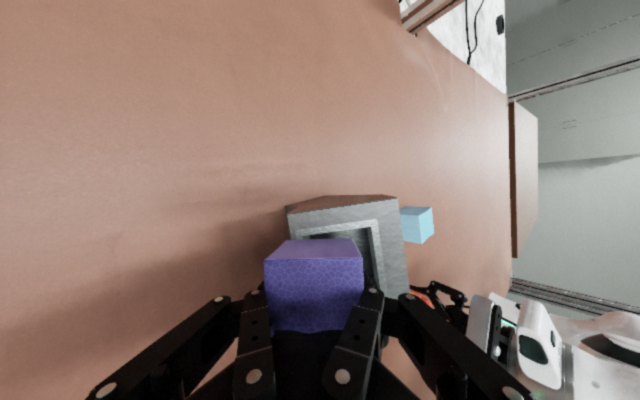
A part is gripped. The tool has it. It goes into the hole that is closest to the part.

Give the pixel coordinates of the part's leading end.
[319, 272]
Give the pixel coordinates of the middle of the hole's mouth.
[341, 265]
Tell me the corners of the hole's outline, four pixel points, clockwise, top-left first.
[302, 235], [371, 226], [381, 295], [313, 301]
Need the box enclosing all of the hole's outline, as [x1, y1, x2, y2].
[302, 226, 381, 301]
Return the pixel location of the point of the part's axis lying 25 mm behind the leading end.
[318, 284]
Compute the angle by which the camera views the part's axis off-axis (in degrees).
20 degrees
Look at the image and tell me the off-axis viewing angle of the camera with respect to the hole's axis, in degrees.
23 degrees
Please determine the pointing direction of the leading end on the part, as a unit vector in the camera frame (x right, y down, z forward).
[0.05, 0.02, 1.00]
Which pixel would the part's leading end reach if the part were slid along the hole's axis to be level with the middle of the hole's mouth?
[320, 270]
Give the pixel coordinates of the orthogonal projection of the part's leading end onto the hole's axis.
[341, 267]
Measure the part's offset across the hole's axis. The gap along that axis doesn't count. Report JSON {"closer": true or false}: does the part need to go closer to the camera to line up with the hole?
{"closer": true}
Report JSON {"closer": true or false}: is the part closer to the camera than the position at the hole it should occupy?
{"closer": false}
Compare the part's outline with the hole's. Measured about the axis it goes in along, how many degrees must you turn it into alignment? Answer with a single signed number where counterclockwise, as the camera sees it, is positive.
+6 degrees
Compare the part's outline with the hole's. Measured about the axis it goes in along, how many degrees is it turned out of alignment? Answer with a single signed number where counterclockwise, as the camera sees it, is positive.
-6 degrees
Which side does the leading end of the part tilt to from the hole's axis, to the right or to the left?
left
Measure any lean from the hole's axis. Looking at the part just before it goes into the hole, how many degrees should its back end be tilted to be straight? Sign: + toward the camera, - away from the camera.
-5°
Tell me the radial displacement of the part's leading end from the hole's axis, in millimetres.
20.4 mm
